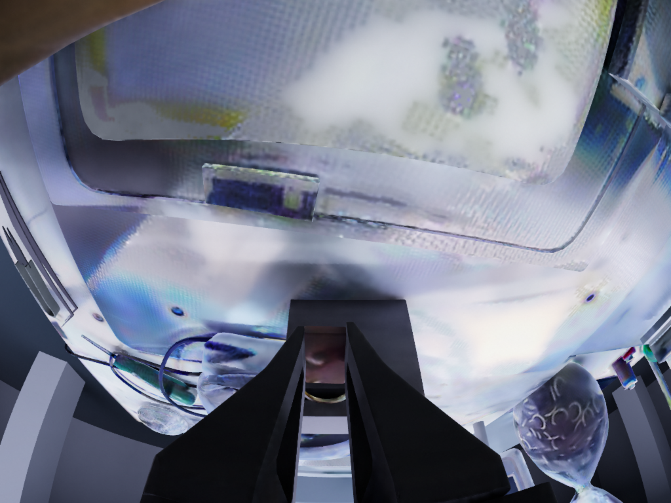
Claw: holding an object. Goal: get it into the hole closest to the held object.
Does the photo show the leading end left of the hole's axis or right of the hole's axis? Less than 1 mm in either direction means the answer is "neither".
neither
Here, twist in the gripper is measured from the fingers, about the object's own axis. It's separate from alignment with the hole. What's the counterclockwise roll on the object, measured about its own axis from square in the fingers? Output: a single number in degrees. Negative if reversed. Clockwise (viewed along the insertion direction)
-1.5
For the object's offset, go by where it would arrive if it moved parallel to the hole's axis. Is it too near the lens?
Yes
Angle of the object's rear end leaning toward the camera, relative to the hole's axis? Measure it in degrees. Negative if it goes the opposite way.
-11.7
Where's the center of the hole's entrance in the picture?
(325, 394)
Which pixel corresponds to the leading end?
(325, 402)
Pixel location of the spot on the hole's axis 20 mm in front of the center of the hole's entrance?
(325, 375)
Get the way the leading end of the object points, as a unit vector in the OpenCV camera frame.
[-0.02, 0.88, 0.48]
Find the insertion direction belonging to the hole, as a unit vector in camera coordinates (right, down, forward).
[-0.02, 0.76, 0.65]
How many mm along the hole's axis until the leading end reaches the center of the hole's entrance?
0 mm
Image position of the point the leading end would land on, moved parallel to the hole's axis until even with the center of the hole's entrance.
(325, 403)
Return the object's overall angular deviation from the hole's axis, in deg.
11.7°
